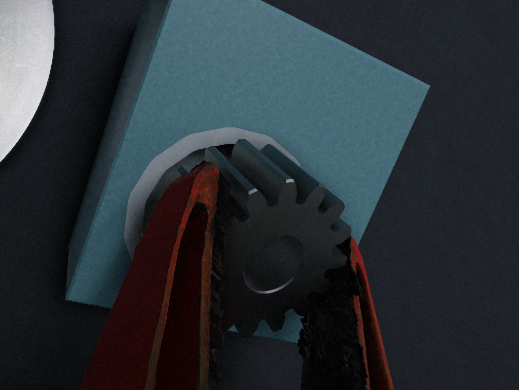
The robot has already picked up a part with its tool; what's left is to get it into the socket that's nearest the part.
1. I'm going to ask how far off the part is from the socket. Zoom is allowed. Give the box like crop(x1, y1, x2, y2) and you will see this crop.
crop(20, 60, 320, 360)
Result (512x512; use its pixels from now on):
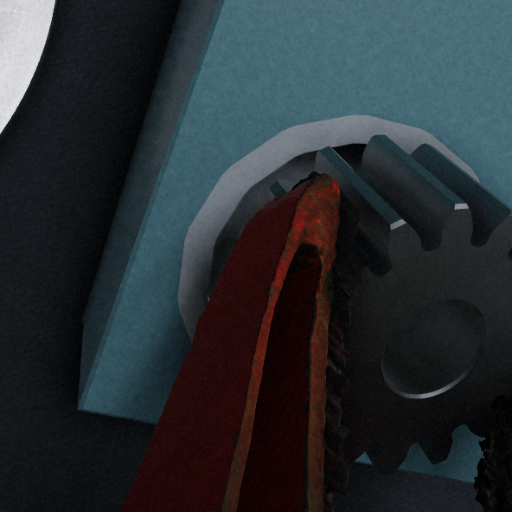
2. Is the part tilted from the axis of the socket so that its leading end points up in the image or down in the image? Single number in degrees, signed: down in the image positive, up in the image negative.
-10
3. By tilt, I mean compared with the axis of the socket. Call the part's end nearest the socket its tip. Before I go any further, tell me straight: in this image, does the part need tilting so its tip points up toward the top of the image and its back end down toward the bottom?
No
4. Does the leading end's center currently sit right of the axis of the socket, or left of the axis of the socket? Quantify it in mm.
1 mm right
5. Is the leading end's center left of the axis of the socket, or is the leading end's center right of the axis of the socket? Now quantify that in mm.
1 mm right
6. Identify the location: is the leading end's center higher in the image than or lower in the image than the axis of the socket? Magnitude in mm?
5 mm higher
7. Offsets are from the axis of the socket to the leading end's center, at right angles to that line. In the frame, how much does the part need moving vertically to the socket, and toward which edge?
5 mm, toward the bottom edge
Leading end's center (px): [361, 261]
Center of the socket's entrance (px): [349, 279]
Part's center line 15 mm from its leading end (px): [402, 310]
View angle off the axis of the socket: 26°
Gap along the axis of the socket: 5 mm
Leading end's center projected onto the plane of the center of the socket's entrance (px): [354, 252]
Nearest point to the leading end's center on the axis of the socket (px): [356, 290]
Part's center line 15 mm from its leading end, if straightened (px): [390, 296]
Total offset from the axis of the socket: 5 mm
